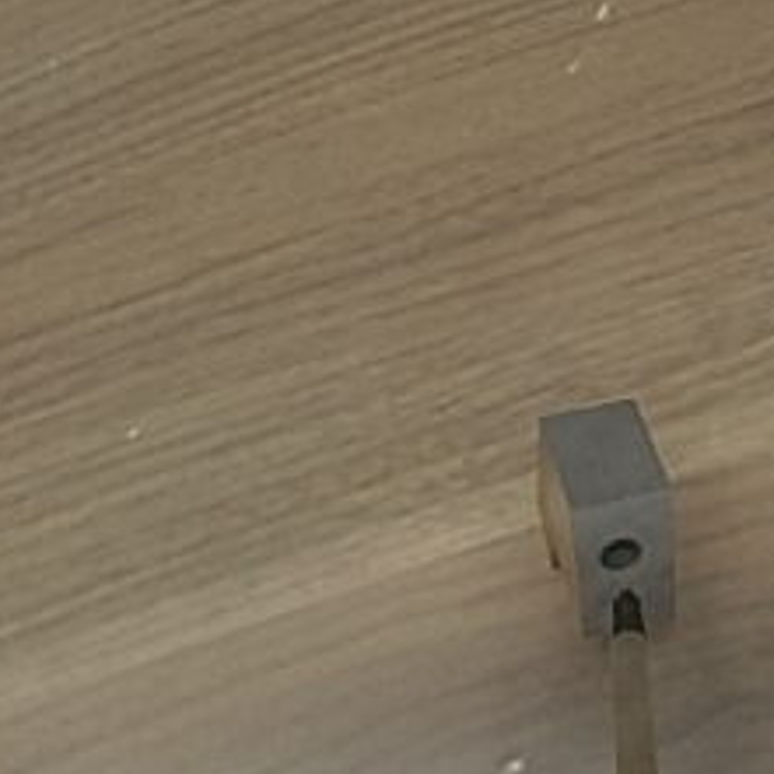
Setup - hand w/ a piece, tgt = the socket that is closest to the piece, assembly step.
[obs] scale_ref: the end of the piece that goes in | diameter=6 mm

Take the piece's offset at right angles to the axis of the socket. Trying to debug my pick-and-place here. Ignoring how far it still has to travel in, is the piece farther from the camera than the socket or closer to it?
Farther
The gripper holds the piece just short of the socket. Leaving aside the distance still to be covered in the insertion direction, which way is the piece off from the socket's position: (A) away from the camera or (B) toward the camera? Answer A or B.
A
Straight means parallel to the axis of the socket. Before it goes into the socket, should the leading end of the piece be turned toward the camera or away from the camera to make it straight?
toward
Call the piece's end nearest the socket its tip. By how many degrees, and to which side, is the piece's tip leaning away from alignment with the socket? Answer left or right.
10 degrees, right
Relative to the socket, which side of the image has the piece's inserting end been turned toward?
Right
